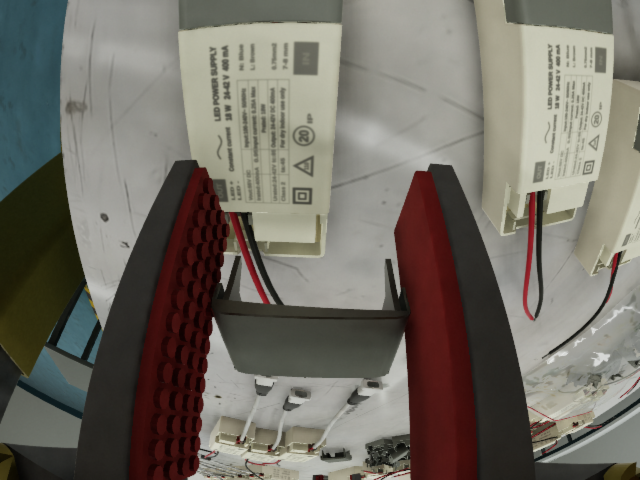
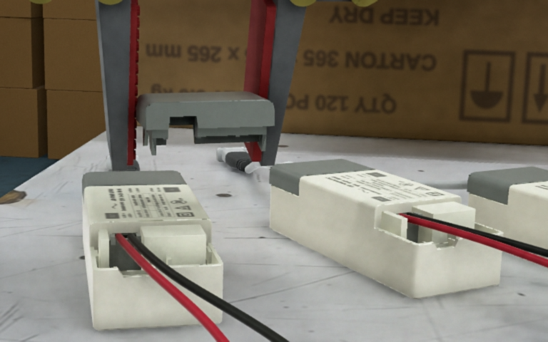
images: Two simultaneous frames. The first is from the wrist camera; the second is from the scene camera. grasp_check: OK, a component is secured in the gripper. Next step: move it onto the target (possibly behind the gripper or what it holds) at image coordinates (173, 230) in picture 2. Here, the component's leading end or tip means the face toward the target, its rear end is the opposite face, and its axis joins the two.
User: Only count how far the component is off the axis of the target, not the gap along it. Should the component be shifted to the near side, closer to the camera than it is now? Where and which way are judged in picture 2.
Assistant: Yes
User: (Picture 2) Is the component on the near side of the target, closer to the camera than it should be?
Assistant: No
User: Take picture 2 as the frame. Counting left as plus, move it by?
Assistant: 9.3 mm
